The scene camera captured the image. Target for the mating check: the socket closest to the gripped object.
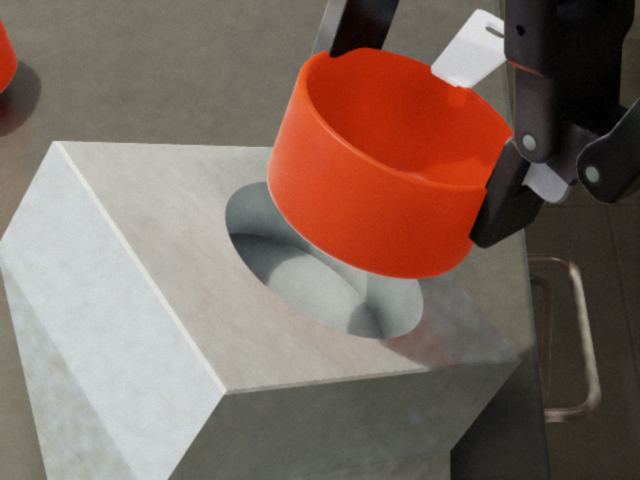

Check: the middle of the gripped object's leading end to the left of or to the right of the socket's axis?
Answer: Right

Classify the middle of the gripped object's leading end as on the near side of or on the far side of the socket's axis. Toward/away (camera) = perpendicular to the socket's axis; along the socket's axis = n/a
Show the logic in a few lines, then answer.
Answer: Leading end at (364, 214), socket at (326, 257)
Gap along the axis ≈ 20.7 mm
Pushed straight in, it lands at (327, 269)
Its miss has a component of 8.8 px to the near side
Scale that way ≈ 1.81 px/mm
Offset = 8.8 / 1.81 = 4.9 mm
Answer: Near side

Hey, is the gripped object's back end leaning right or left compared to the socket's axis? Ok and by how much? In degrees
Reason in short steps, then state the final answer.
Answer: Leading end at (364, 214)
30 mm back along its center line: (406, 125)
If it were straight, that would be at (421, 130)
The difference has a component of 14.6 px left
At about 3.85 px/mm, that's 14.6 / 3.85 = 3.8 mm
Its back end leans asin(3.8 / 30) = 7° that way, so its leading end points right
Answer: 7° left

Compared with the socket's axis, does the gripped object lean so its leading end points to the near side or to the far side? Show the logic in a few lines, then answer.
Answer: If it were straight, the gripped object would be seen about 62° from end-on
It's seen about 58° from end-on
Its back end leans 62 - 58 = 4° to the near side, so its leading end points to the far side
Answer: Far side

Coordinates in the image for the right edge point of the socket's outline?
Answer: (419, 320)

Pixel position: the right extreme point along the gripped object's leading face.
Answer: (456, 262)

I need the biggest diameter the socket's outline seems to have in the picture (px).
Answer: 226

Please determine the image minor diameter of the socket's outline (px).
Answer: 113

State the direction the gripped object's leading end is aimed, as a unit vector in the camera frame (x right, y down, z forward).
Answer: [-0.35, 0.76, 0.55]

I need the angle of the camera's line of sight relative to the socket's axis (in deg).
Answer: 60
